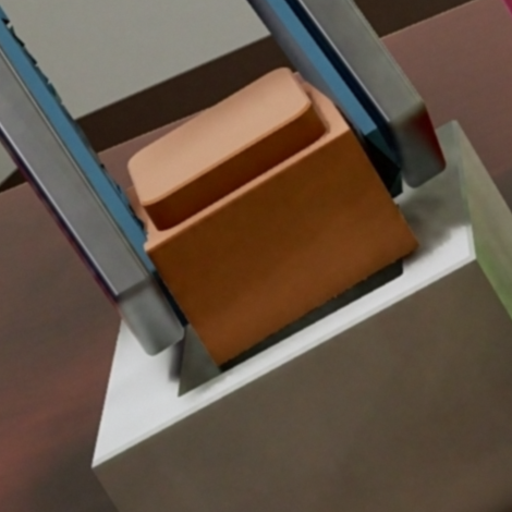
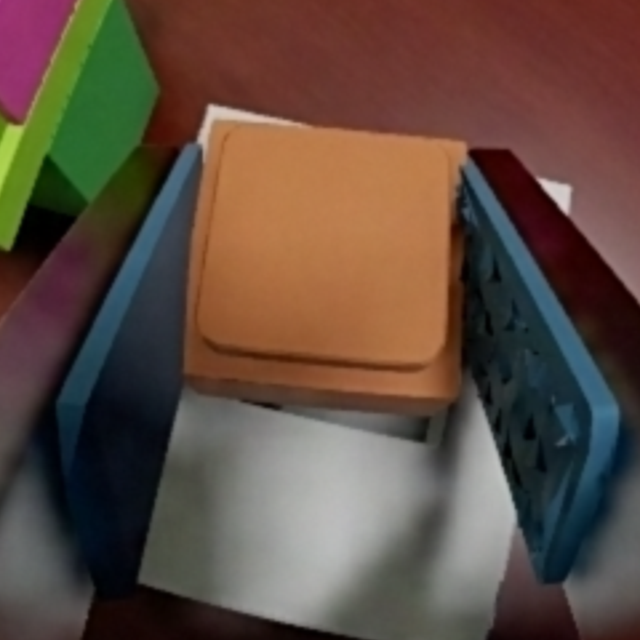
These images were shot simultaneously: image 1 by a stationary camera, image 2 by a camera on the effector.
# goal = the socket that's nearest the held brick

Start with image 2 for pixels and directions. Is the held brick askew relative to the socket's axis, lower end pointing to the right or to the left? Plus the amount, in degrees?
0°

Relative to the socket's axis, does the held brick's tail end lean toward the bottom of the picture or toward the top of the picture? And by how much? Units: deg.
4° up

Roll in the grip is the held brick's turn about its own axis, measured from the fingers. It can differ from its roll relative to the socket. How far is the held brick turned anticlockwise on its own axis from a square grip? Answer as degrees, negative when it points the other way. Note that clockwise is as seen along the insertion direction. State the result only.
-5

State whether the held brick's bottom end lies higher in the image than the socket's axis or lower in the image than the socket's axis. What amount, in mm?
0.3 mm higher

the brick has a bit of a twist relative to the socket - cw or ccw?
ccw

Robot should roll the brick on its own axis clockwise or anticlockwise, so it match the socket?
clockwise

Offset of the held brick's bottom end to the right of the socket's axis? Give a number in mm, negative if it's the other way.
-3.0

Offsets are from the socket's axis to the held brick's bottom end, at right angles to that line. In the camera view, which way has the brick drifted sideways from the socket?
To the left

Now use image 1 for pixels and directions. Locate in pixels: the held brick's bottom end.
(302, 274)

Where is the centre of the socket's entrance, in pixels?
(291, 297)

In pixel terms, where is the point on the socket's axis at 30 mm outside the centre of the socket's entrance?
(180, 116)

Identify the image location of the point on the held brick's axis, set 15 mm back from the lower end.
(247, 185)

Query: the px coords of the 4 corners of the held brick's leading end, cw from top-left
(191, 300), (382, 186), (421, 246), (217, 368)

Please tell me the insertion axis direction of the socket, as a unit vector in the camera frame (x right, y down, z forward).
[0.52, 0.83, 0.20]

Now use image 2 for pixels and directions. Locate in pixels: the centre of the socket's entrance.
(345, 300)

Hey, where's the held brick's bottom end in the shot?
(324, 294)

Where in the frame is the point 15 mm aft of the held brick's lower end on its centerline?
(326, 261)

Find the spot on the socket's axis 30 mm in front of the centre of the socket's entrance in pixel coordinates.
(357, 243)

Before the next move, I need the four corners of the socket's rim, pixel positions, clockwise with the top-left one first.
(257, 162), (484, 213), (439, 446), (194, 389)

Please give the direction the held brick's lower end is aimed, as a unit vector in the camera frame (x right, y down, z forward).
[-0.03, 0.39, 0.92]

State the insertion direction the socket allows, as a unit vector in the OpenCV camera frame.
[-0.02, 0.33, 0.94]

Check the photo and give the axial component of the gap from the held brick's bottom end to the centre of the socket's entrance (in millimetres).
2.1

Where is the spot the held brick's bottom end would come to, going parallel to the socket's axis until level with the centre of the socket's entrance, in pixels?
(324, 297)

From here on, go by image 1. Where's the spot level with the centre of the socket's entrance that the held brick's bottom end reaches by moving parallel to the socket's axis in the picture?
(309, 286)

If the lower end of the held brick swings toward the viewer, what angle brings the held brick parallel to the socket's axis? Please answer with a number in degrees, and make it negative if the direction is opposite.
4

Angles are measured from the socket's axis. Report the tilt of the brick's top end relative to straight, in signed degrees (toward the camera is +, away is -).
+4°
